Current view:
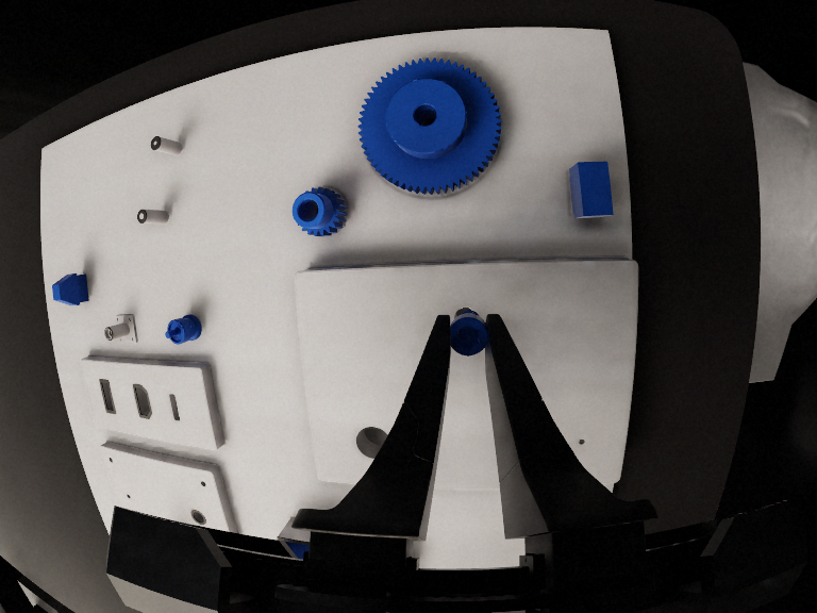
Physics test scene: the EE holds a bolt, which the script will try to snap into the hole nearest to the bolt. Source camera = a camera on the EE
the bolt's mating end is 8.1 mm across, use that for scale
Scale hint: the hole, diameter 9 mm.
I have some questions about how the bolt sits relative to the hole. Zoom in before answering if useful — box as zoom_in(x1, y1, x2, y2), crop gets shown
zoom_in(420, 250, 530, 360)
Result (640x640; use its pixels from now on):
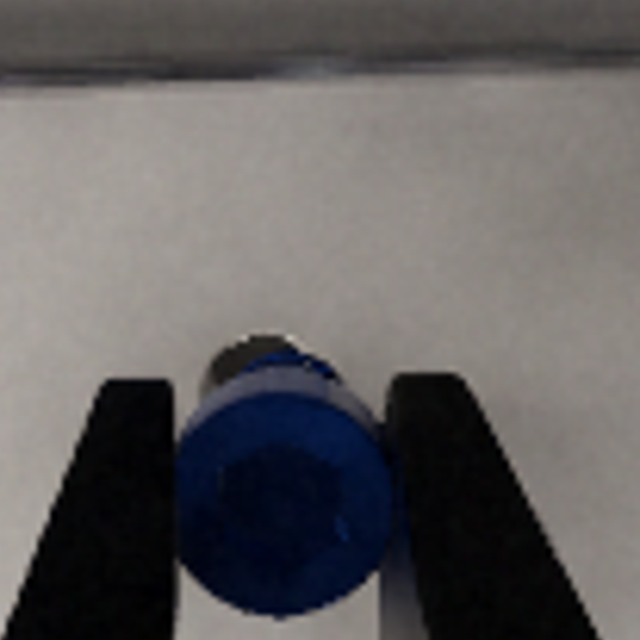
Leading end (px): (289, 410)
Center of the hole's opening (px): (264, 397)
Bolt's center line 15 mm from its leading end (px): (284, 457)
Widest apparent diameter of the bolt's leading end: 126 px
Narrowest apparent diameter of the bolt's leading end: 121 px
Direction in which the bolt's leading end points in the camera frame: [0.16, -0.16, 0.97]
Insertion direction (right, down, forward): [0.16, -0.15, 0.98]
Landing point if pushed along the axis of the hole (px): (292, 376)
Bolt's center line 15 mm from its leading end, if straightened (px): (283, 456)

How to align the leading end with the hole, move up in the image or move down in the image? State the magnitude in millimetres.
1.6 mm down

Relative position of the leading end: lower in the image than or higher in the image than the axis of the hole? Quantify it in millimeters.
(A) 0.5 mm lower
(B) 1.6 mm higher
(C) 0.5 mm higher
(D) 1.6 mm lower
B

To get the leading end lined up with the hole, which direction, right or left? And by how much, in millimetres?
2.0 mm left
